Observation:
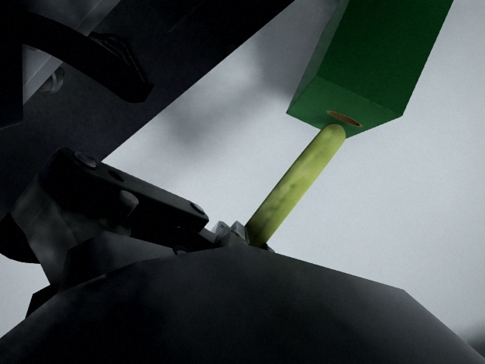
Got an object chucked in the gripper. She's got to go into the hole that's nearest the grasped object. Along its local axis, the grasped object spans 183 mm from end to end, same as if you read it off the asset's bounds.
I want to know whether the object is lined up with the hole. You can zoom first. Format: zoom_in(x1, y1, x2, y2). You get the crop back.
zoom_in(270, 90, 410, 230)
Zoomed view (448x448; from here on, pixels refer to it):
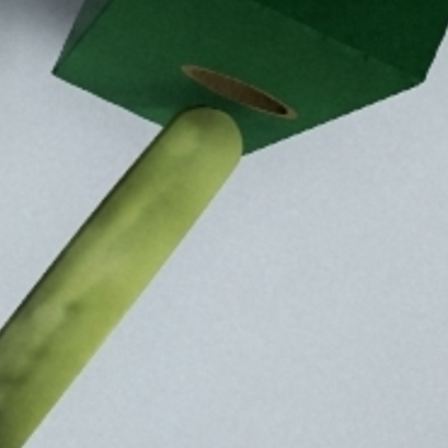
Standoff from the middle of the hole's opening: 2.9 mm
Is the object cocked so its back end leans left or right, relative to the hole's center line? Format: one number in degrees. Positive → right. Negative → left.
-13
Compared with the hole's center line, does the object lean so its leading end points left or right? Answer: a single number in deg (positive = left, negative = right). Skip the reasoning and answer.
-13
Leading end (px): (222, 119)
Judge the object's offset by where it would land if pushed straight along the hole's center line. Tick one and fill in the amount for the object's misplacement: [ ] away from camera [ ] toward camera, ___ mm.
Away from camera, 6.9 mm
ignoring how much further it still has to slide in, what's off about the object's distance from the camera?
it's too far
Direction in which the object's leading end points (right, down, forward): [0.62, -0.78, 0.07]
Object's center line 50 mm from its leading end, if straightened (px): (93, 406)
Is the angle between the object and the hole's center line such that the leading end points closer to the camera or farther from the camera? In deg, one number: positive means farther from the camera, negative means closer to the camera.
5
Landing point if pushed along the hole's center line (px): (229, 102)
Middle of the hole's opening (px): (238, 91)
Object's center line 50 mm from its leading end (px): (29, 365)
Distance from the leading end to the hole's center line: 6.9 mm
